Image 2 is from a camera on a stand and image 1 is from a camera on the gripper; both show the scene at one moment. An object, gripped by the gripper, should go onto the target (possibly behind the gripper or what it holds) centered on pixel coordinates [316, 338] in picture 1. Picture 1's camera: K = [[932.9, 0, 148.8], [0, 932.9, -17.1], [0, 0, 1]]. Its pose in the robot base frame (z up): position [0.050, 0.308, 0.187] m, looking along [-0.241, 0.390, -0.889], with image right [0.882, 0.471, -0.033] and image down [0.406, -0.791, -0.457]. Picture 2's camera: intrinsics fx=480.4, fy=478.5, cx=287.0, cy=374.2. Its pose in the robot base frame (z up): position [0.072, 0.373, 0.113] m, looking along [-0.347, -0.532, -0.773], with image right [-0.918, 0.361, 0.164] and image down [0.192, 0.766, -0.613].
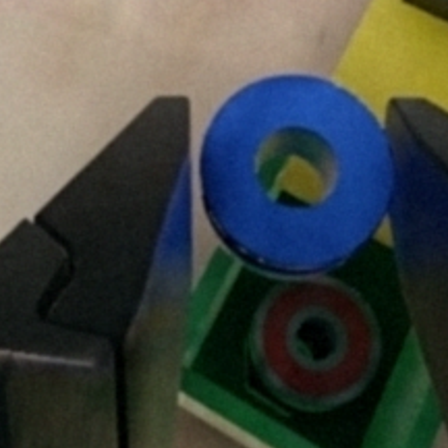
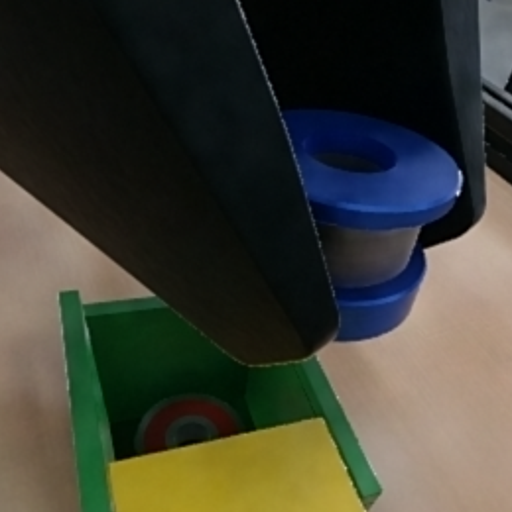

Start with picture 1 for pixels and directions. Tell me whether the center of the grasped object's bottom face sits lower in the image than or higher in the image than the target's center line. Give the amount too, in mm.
Higher, 11.8 mm

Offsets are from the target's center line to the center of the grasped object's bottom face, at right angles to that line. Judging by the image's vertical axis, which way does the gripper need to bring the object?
Down

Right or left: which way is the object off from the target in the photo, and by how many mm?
Left, 7.4 mm

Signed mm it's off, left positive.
7.4 mm

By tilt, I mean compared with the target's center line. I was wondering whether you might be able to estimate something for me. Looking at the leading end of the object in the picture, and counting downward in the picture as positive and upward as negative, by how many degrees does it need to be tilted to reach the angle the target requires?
+5°

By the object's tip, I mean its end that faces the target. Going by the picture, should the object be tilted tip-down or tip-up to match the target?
tip-down
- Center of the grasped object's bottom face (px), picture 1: (286, 190)
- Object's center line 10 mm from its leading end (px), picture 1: (293, 174)
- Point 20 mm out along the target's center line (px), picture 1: (336, 319)
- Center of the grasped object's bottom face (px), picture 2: (322, 281)
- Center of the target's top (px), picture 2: (192, 437)
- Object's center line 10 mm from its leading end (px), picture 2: (340, 194)
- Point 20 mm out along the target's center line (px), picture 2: (194, 363)
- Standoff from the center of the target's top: 39.1 mm
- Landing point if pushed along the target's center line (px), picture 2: (272, 454)
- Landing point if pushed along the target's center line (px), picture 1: (261, 256)

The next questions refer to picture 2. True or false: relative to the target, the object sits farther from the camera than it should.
False

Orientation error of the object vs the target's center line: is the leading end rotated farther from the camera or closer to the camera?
Closer

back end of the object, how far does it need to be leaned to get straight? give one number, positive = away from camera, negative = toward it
-4°

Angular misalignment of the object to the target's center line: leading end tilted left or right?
Right
